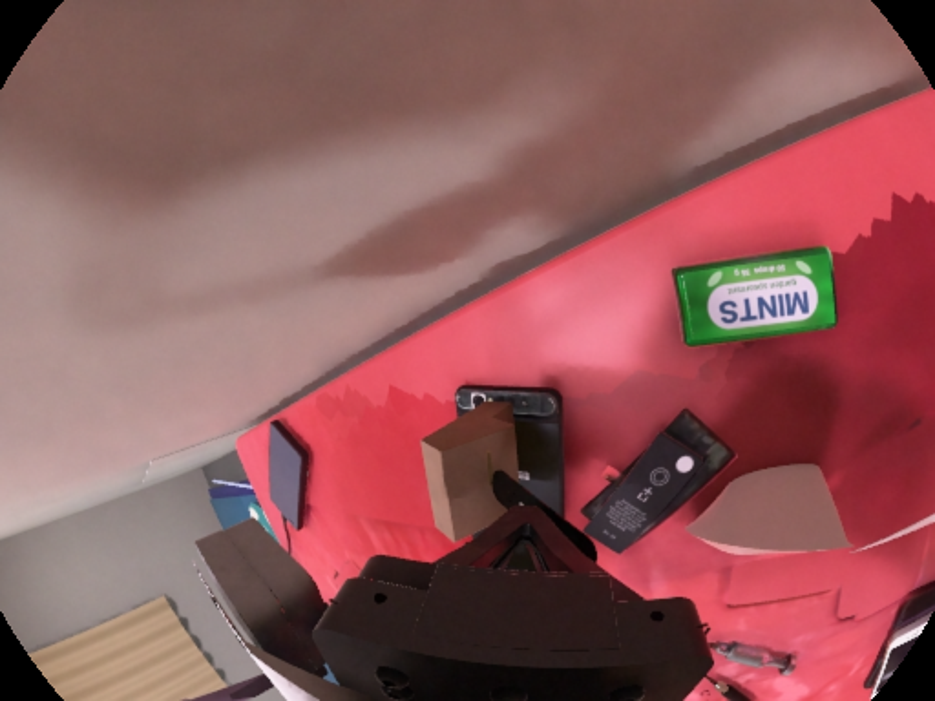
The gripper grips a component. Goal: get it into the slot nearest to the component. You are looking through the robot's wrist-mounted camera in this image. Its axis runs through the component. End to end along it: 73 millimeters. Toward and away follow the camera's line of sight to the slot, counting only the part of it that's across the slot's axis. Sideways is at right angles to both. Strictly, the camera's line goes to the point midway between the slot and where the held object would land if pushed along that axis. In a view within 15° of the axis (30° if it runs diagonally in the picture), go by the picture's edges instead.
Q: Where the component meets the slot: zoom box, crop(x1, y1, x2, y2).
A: crop(390, 420, 580, 610)
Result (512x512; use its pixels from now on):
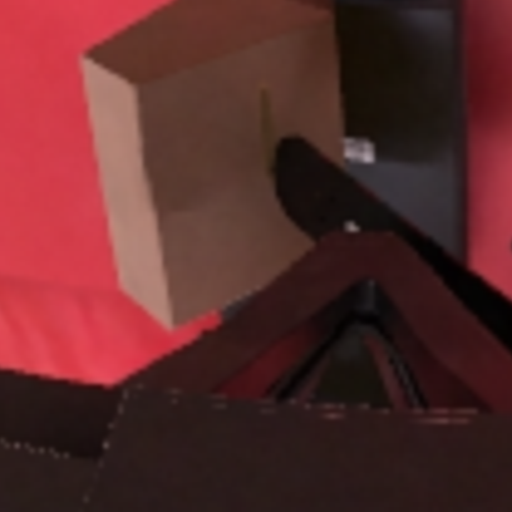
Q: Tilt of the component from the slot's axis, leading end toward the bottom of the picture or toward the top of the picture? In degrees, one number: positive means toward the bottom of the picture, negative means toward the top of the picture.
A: -9
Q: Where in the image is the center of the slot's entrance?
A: (268, 133)
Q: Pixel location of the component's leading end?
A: (275, 160)
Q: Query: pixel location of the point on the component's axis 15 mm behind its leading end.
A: (320, 199)
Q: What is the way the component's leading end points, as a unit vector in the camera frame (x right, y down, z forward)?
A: [-0.47, -0.19, 0.86]
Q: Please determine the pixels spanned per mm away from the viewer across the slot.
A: 3.9
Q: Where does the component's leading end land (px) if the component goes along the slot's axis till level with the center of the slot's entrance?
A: (261, 153)
